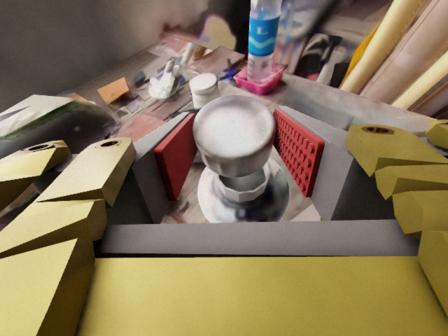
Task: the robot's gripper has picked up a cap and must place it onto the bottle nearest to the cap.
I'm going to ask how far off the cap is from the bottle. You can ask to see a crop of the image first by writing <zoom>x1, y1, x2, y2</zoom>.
<zoom>180, 90, 310, 220</zoom>
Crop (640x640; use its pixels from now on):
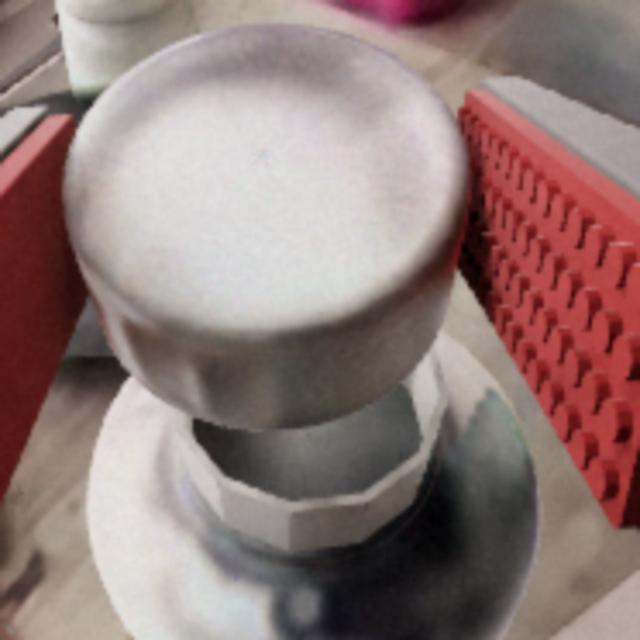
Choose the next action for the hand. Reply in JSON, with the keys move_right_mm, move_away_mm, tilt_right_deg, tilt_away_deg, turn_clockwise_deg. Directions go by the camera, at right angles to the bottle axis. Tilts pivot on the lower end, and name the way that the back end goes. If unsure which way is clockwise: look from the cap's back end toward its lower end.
{"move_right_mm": 4.8, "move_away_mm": -6.3, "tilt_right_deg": -1, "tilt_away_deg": 5, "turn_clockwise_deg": 0}
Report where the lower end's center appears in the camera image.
[269, 270]
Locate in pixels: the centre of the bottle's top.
[306, 382]
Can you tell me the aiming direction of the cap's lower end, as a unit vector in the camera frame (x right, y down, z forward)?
[0.08, 0.45, 0.89]
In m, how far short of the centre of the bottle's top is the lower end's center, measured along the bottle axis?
0.019 m
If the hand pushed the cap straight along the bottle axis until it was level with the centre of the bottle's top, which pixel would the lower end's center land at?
[274, 348]
